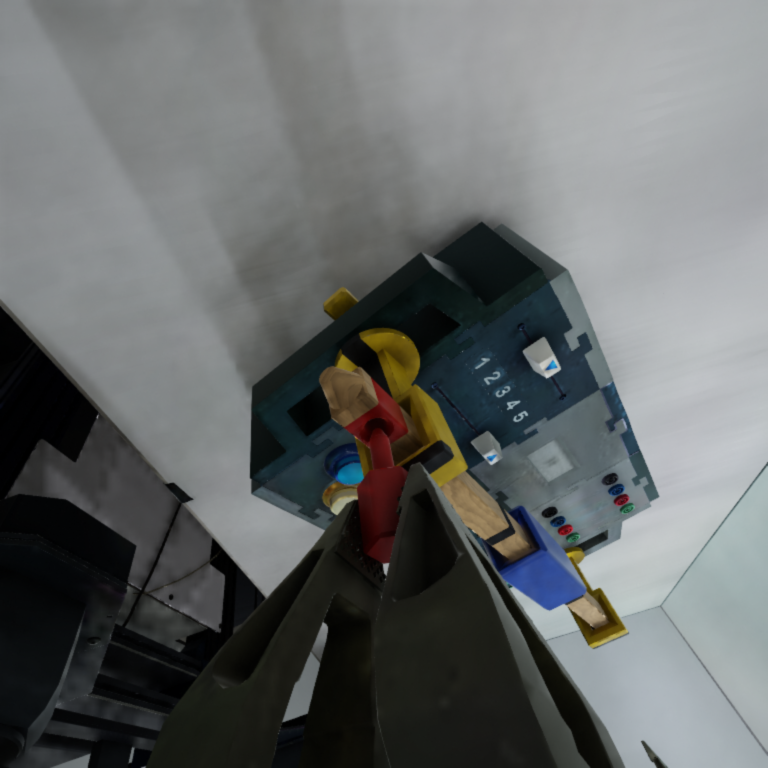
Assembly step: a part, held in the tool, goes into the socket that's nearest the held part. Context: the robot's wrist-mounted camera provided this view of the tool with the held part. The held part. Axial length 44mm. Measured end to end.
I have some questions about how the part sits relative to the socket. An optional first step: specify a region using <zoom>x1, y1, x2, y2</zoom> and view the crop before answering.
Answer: <zoom>330, 390, 450, 510</zoom>
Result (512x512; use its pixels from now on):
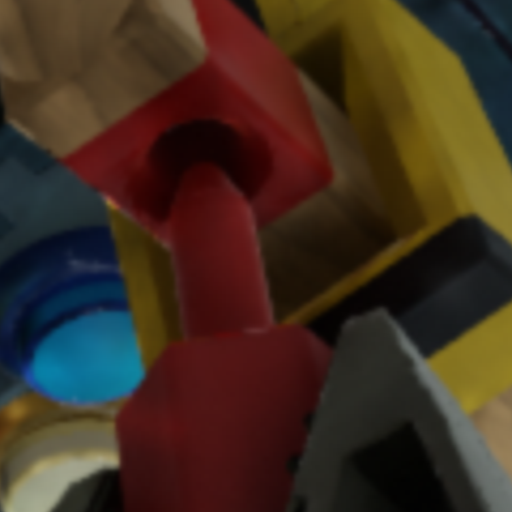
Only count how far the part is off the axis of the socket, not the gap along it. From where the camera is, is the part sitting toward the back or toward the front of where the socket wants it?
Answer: front
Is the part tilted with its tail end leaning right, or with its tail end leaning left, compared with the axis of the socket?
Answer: left
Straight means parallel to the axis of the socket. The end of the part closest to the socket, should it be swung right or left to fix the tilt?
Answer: It should be swung left.
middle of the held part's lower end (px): (202, 173)
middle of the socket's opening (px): (200, 172)
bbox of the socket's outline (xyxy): [133, 122, 265, 219]
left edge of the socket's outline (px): (134, 191)
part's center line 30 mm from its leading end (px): (255, 488)
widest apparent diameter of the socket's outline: 133 px
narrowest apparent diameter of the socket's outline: 92 px
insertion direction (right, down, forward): [-0.22, -0.62, 0.75]
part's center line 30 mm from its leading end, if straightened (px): (288, 475)
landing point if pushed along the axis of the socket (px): (196, 155)
